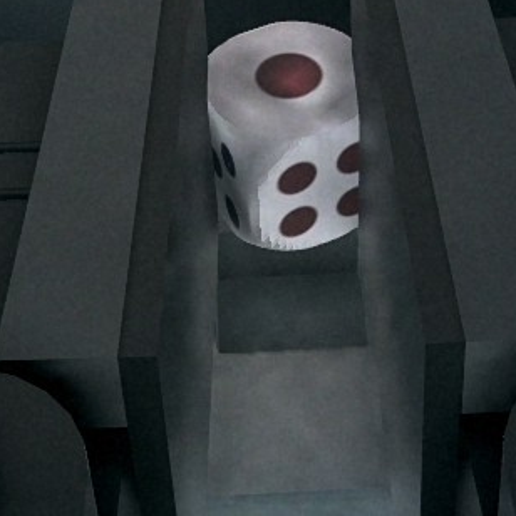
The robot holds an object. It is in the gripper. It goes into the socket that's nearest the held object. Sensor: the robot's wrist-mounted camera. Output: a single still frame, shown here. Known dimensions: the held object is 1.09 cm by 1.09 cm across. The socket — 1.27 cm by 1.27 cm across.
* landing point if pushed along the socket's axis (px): [297, 355]
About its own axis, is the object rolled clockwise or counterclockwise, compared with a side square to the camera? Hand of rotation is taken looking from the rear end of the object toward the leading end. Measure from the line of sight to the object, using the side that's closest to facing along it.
counterclockwise
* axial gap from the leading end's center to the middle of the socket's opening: 19.7 mm
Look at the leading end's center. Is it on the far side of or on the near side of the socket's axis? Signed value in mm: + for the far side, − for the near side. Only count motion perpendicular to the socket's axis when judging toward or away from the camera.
-6.9
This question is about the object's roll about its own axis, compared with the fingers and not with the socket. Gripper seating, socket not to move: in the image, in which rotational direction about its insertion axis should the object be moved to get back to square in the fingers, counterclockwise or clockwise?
Clockwise
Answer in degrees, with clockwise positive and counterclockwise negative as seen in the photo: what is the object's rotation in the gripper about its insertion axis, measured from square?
-23°
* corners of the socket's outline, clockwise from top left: [212, 232], [360, 223], [375, 345], [216, 354]
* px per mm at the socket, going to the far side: 9.6
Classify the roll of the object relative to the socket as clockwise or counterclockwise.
counterclockwise
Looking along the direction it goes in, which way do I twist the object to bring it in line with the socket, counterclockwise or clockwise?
Twist it 21° clockwise.
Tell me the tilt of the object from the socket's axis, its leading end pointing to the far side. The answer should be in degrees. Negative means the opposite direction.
-1
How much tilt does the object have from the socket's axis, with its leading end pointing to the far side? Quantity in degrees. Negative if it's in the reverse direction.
-1
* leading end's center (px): [292, 191]
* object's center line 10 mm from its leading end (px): [289, 86]
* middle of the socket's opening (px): [290, 287]
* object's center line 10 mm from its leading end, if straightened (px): [289, 88]
